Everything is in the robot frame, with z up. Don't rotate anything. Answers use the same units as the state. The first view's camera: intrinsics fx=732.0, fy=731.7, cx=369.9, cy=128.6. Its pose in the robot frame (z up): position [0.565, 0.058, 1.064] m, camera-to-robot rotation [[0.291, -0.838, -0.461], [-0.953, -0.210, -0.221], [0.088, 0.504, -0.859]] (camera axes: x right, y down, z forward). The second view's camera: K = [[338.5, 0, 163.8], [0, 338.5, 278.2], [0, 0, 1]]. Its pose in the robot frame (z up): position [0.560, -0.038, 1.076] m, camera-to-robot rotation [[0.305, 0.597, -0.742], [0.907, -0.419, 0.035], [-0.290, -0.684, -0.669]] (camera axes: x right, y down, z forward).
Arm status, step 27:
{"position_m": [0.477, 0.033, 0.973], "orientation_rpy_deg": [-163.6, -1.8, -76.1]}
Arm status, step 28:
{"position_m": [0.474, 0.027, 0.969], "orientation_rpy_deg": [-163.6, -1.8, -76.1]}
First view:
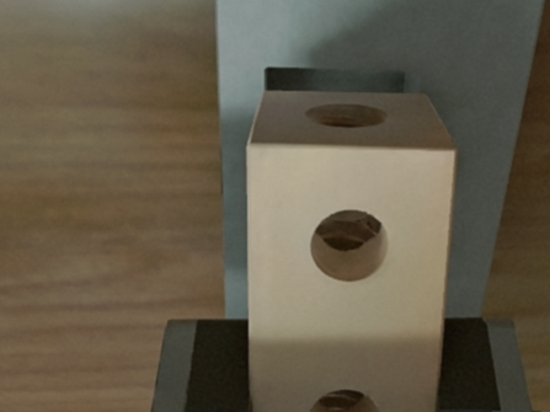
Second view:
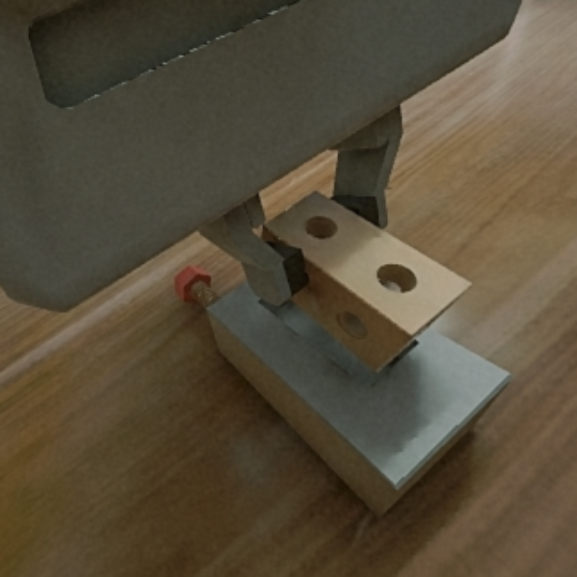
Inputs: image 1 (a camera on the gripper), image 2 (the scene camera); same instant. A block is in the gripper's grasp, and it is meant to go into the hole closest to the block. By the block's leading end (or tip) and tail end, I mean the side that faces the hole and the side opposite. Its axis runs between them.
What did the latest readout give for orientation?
[-163.6, -1.8, -76.1]
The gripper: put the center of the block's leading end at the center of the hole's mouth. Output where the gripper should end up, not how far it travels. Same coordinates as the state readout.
[0.472, 0.027, 0.951]
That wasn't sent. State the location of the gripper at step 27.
[0.477, 0.033, 0.973]
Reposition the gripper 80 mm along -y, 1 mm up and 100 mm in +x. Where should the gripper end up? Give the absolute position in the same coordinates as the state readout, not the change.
[0.574, -0.053, 0.970]
